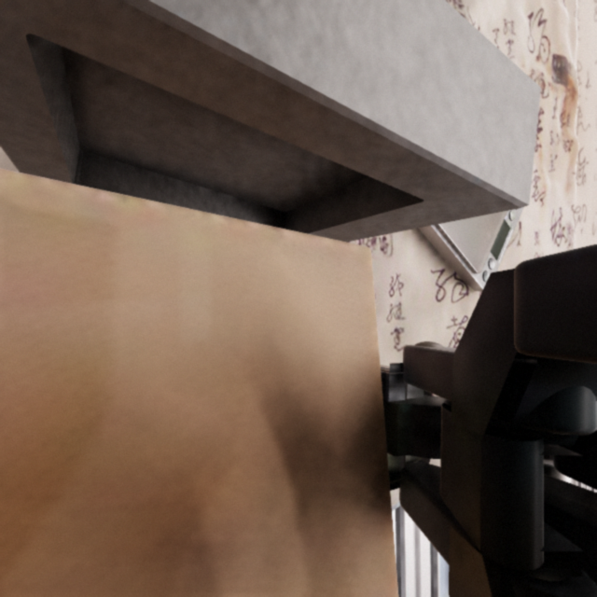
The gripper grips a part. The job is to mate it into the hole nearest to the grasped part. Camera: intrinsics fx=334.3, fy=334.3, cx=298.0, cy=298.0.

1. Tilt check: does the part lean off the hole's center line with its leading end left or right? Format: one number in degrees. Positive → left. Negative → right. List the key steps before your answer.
Leading end at (172, 267)
50 mm back along its center line: (160, 528)
If it were straight, that would be at (136, 505)
The difference has a component of 29.3 px right
At about 5.53 px/mm, that's 29.3 / 5.53 = 5.3 mm
Its back end leans asin(5.3 / 50) = 6° that way, so its leading end points left
Final answer: 6
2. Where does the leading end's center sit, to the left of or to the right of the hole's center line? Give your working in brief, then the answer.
Leading end at (172, 267), hole at (224, 193)
Gap along the axis ≈ 18.4 mm
Pushed straight in, it lands at (184, 183)
Its miss has a component of 40.2 px left
Scale that way ≈ 4.77 px/mm
Offset = 40.2 / 4.77 = 8.4 mm
Final answer: left
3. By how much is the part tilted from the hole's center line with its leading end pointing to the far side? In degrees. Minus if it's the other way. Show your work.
Leading end at (172, 267)
50 mm back along its center line: (160, 528)
If it were straight, that would be at (136, 505)
The difference has a component of 30.9 px to the near side
At about 3.2 px/mm, that's 30.9 / 3.2 = 9.7 mm
Its back end leans asin(9.7 / 50) = 11° that way, so its leading end points to the far side
Final answer: 11
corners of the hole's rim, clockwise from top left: (23, 29), (426, 200), (281, 240), (73, 187)
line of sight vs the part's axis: 74°
